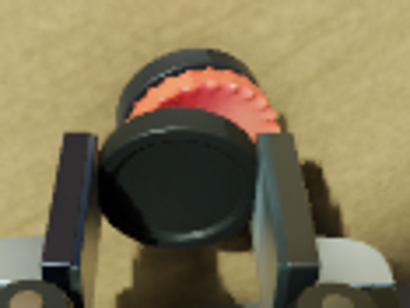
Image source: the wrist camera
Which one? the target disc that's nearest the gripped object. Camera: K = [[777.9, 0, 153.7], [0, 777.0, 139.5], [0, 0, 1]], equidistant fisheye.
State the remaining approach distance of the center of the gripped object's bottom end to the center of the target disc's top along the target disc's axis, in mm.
6 mm
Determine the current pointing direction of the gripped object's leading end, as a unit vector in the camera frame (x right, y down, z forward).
[0.02, -0.65, 0.76]
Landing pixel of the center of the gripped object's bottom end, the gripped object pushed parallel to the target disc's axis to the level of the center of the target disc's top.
(173, 153)
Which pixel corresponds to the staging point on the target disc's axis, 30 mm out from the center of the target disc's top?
(244, 255)
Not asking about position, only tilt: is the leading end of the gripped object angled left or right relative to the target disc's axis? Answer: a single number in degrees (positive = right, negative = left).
12
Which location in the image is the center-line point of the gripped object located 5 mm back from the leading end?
(179, 188)
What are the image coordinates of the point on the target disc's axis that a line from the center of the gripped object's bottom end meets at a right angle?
(211, 168)
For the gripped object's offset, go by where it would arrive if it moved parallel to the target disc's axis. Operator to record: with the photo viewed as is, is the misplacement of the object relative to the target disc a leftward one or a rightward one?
Leftward
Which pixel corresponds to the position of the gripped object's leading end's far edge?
(199, 224)
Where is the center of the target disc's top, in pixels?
(205, 151)
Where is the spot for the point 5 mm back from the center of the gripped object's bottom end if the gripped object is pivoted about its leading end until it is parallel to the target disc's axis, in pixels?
(184, 186)
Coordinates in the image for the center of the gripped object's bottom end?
(179, 170)
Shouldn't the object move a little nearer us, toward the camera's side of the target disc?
No
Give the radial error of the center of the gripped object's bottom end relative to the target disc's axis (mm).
7 mm
